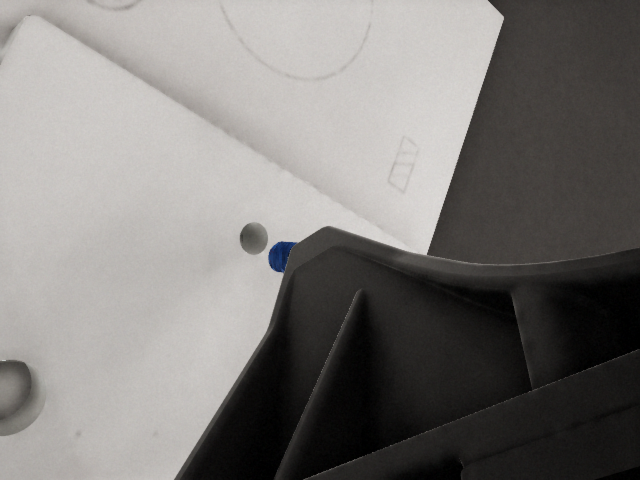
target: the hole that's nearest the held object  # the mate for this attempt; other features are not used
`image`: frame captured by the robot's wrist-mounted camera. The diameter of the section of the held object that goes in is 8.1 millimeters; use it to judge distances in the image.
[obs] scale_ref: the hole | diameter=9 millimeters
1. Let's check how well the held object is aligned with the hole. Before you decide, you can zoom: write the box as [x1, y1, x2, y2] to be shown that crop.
[210, 220, 310, 320]
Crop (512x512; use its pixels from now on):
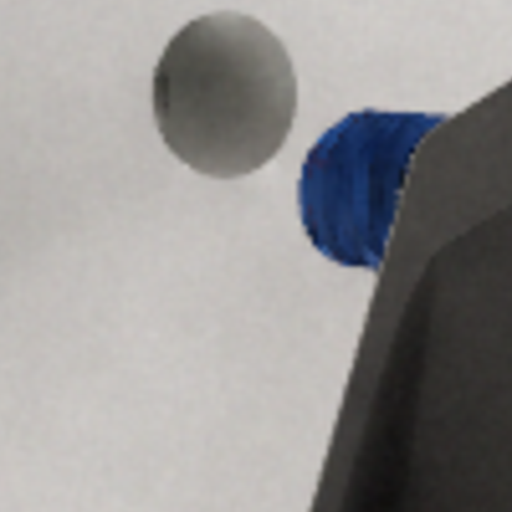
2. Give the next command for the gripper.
Swing the held object's back end 2° closer to the camera, pivoting on its leading end. Shift the held object 5 mm up in the image and 1 mm farther from the camera. Then slide it straight in.
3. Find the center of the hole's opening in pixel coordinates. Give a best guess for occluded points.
(227, 94)
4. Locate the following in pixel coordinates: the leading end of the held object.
(361, 188)
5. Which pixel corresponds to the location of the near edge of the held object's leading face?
(294, 186)
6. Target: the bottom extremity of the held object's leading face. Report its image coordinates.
(357, 268)
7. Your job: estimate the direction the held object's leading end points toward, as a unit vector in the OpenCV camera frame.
[-0.62, -0.04, 0.78]
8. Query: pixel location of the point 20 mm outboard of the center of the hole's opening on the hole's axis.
(433, 97)
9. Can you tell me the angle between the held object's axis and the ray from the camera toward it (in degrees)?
35°
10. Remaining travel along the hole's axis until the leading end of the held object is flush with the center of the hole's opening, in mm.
15 mm
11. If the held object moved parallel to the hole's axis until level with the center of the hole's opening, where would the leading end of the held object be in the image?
(208, 180)
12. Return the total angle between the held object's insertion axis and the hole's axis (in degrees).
3°
